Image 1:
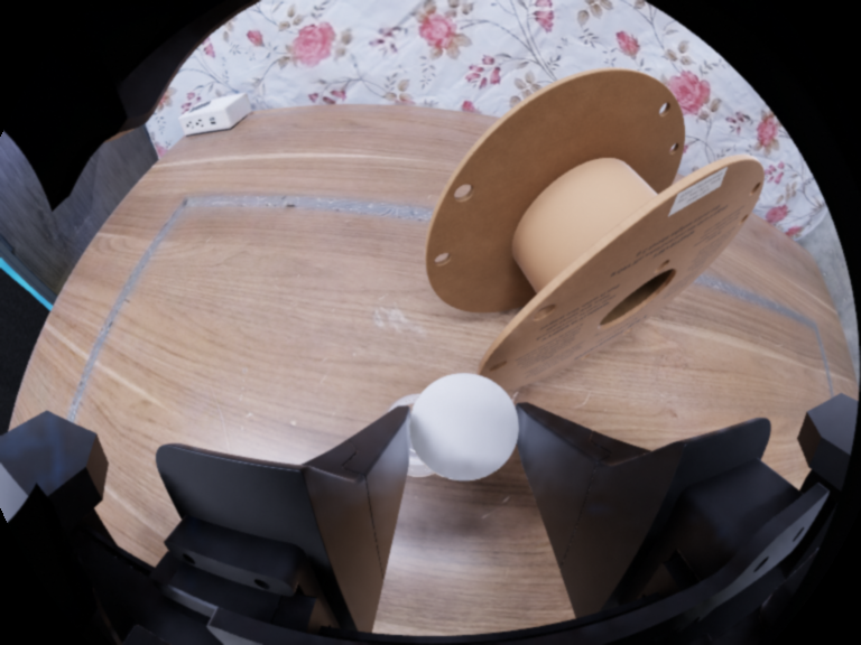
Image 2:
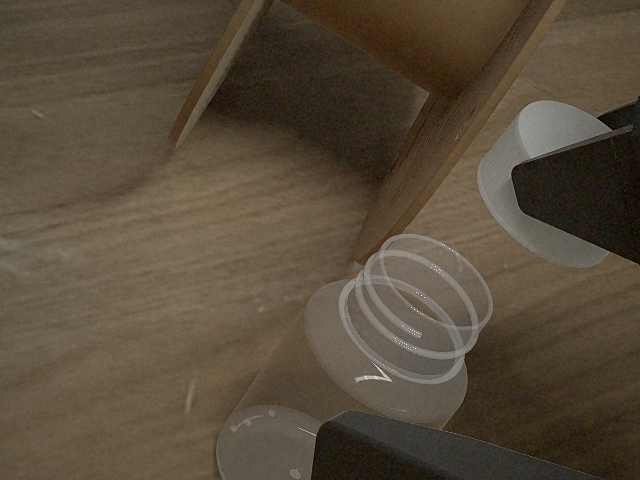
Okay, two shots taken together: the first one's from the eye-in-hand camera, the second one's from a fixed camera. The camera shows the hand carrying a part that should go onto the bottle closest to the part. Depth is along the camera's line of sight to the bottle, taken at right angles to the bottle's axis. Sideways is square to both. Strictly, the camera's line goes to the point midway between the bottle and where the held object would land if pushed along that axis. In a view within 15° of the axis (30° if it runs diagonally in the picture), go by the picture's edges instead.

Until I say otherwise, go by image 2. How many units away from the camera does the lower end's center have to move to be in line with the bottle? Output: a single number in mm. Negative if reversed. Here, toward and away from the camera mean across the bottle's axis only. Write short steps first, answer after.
Lower end at [543, 208], bottle at [437, 280]
Gap along the axis ≈ 24.5 mm
Pushed straight on, it lands at [490, 278]
Its miss has a component of 32.7 px away from the camera
Scale that way ≈ 2.31 px/mm
Offset = 32.7 / 2.31 = 14.2 mm
So: -14.2

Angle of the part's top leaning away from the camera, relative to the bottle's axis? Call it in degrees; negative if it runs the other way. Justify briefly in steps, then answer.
Lower end at [543, 208]
10 mm back along its center line: [566, 179]
If it were straight, that would be at [566, 178]
The difference has a component of 0.5 px toward the camera
At about 2.13 px/mm, that's 0.5 / 2.13 = 0.2 mm
Its top leans asin(0.2 / 10) = 1° that way, so its lower end points away from the camera
So: -1

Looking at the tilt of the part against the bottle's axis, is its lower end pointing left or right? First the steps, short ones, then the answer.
Lower end at [543, 208]
10 mm back along its center line: [566, 179]
If it were straight, that would be at [566, 178]
The difference has a component of 1.6 px right
At about 4.35 px/mm, that's 1.6 / 4.35 = 0.4 mm
Its top leans asin(0.4 / 10) = 2° that way, so its lower end points left
So: Left

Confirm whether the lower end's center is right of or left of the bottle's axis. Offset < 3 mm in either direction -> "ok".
Right
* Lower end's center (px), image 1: [459, 431]
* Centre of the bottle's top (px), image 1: [418, 425]
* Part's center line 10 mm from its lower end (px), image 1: [462, 428]
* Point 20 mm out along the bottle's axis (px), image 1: [417, 417]
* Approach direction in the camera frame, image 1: [-0.03, 0.47, 0.88]
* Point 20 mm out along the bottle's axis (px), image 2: [480, 221]
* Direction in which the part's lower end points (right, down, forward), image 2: [-0.47, 0.65, 0.60]
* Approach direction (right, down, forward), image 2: [-0.46, 0.68, 0.57]
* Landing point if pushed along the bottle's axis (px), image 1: [453, 440]

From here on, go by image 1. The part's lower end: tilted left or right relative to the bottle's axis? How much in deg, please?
Right, 1 deg
